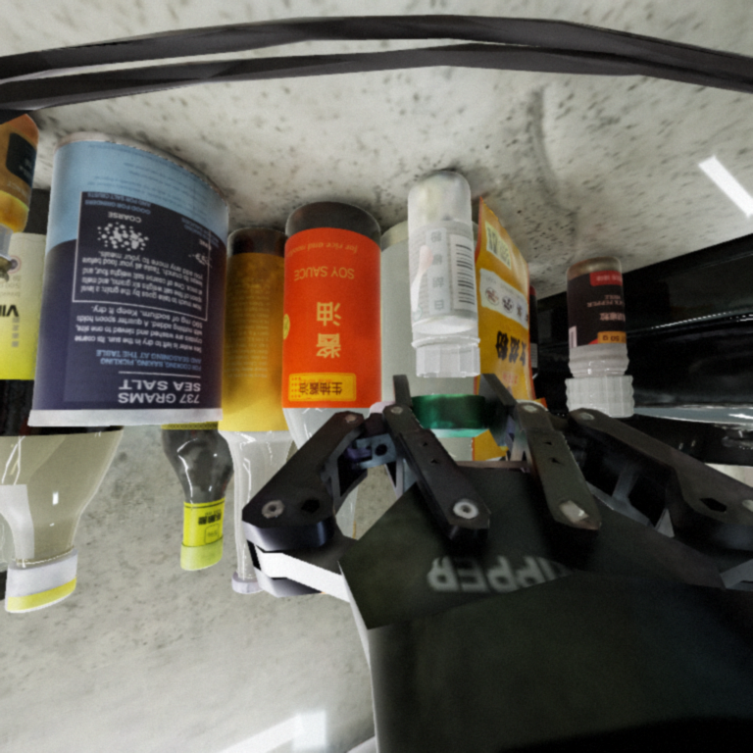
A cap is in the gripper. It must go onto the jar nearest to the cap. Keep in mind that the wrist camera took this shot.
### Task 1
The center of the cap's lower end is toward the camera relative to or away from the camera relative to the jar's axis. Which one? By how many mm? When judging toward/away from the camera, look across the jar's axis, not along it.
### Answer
Unclear from this view: somewhere between 34.0 mm toward and 9.0 mm toward. A closer look or another angle would help.
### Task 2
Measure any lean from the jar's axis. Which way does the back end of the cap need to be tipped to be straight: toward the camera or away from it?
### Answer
The back end needs to be tipped away from the camera.
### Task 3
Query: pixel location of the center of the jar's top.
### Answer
(446, 375)
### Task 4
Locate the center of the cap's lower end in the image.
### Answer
(444, 398)
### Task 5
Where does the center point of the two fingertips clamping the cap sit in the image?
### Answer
(441, 388)
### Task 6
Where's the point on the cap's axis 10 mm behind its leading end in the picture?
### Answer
(444, 417)
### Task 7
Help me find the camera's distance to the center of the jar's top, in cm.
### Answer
18.4 cm
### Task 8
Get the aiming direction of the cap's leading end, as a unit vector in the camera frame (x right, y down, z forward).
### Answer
[0.00, -0.98, 0.17]
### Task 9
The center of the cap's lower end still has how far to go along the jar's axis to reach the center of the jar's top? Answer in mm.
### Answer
13.7 mm
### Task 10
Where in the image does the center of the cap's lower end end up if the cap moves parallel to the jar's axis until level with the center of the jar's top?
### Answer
(443, 372)
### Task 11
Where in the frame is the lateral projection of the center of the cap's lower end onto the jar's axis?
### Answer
(447, 399)
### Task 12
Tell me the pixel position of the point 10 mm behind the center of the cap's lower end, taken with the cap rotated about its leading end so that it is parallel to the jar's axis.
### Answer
(444, 417)
